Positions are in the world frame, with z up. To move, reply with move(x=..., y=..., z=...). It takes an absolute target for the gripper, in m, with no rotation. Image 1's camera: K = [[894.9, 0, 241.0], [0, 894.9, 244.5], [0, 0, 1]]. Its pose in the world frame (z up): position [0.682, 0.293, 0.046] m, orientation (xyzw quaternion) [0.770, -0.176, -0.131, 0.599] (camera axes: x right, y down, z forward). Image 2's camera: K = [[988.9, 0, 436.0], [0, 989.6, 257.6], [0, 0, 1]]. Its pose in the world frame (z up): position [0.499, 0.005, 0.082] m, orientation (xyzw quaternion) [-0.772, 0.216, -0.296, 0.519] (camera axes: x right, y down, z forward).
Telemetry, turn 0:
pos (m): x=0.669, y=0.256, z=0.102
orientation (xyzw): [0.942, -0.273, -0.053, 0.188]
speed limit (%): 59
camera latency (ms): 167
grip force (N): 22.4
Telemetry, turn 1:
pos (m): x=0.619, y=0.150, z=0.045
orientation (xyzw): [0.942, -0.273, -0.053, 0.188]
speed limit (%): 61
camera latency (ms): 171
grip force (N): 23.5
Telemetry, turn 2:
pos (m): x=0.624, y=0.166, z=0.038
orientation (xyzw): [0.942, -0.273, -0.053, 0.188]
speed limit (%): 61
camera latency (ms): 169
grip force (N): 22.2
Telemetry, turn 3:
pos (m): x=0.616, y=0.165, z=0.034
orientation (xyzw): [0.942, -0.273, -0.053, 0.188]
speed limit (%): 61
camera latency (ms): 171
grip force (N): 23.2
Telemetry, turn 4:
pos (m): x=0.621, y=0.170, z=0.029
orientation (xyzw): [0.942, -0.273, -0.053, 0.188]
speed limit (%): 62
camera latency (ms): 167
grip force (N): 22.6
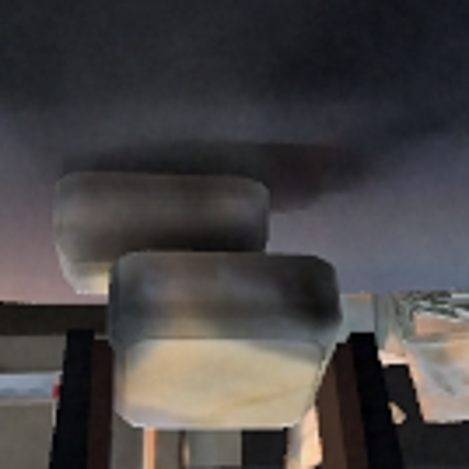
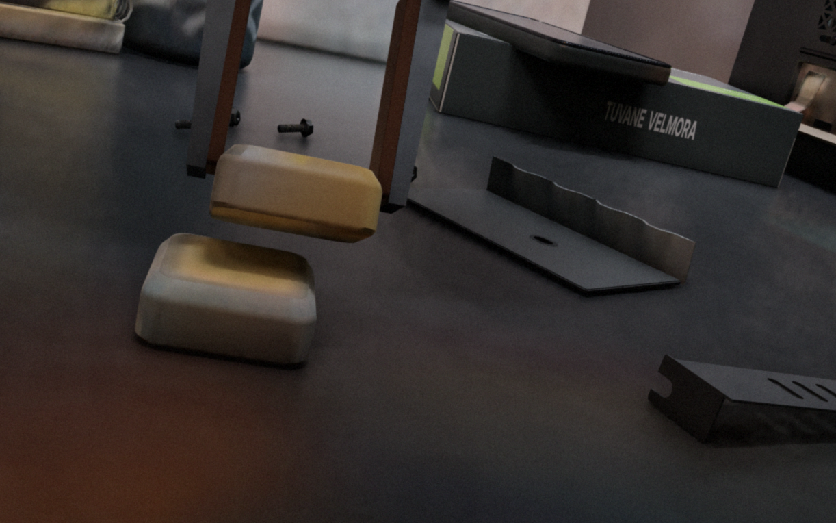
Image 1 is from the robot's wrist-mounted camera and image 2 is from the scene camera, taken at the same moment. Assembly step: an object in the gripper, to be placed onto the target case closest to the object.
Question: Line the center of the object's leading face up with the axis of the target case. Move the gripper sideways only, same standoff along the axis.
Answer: move(x=0.608, y=0.167, z=0.029)
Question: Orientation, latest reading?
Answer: [0.942, -0.273, -0.053, 0.188]
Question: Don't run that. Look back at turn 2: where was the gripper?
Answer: x=0.624, y=0.166, z=0.038
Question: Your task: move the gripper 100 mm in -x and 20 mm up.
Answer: move(x=0.521, y=0.170, z=0.049)
